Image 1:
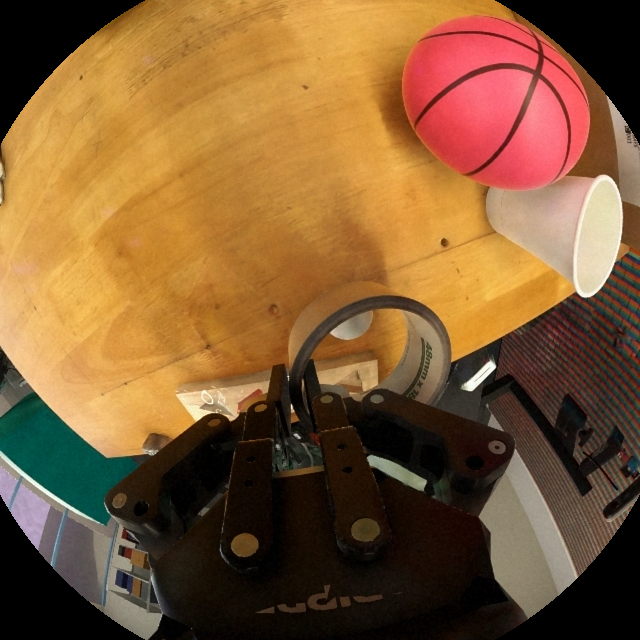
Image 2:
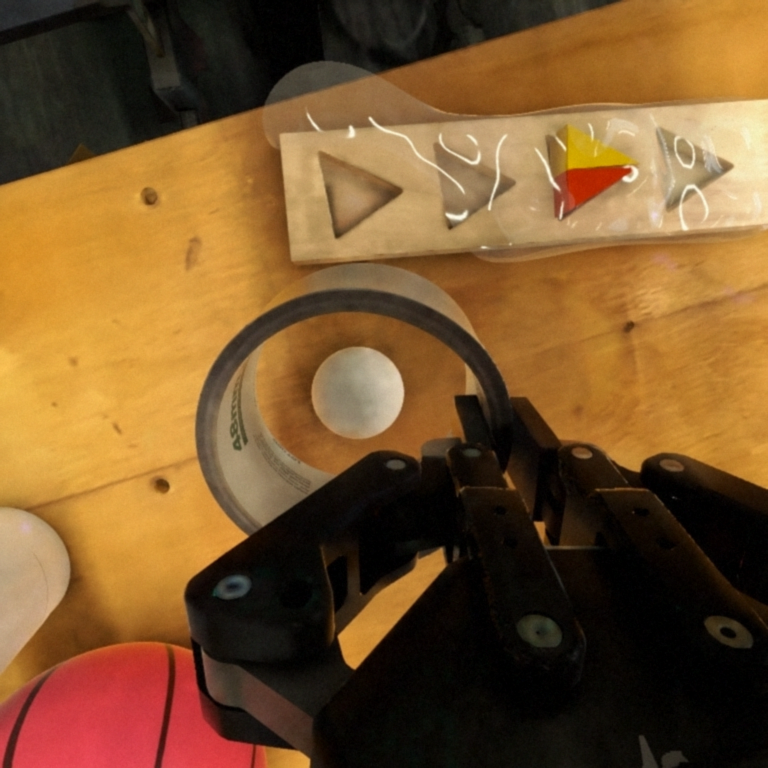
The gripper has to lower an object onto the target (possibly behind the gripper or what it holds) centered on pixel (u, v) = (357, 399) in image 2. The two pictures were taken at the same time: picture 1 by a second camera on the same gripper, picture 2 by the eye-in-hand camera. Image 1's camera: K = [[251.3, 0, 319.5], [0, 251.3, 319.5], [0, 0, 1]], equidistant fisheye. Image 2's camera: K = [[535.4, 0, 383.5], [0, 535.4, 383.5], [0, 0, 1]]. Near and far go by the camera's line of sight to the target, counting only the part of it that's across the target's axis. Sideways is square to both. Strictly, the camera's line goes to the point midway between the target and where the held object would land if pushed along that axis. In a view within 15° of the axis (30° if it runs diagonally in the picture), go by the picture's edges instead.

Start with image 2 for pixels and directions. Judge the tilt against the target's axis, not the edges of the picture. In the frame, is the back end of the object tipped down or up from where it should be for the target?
down
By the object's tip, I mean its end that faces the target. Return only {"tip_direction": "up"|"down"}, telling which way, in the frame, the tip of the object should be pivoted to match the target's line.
{"tip_direction": "down"}
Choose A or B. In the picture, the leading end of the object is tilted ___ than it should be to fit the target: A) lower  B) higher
B
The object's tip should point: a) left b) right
a
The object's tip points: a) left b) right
b
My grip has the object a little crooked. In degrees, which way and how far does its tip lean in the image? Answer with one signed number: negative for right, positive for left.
-3.4°
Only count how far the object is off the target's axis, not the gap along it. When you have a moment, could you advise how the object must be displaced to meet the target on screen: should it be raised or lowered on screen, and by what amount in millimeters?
Lowered, 7.5 mm
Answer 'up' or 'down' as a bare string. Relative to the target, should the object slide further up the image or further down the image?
down
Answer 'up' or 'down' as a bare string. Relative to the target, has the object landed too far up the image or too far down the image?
up
